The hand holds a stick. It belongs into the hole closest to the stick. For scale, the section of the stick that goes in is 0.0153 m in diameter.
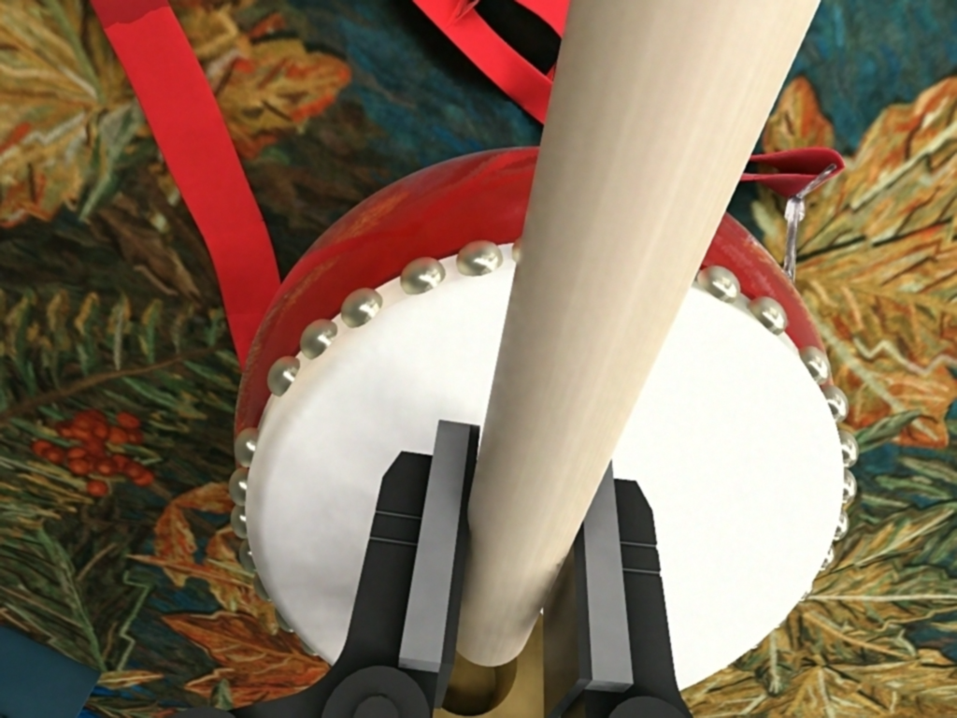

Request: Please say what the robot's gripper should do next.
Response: Tilt the stick's rear end 5° right and 8° down in the image, pivoting on its leading end. Shift the stick 2.0 mm left and 3.9 mm down in the image. Then slide it straight in.

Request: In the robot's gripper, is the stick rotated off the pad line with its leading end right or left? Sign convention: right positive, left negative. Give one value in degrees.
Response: 0
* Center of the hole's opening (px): (467, 658)
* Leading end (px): (486, 626)
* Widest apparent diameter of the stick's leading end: 85 px
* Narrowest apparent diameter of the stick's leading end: 80 px
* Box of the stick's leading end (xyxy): [445, 586, 527, 669]
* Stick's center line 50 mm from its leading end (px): (541, 457)
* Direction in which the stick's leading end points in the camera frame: [-0.13, 0.72, 0.69]
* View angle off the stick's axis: 25°
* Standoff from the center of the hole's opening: 7.0 mm
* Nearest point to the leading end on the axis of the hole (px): (475, 648)
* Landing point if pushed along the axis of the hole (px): (478, 636)
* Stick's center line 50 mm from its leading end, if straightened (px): (581, 509)
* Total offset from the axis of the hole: 4.3 mm
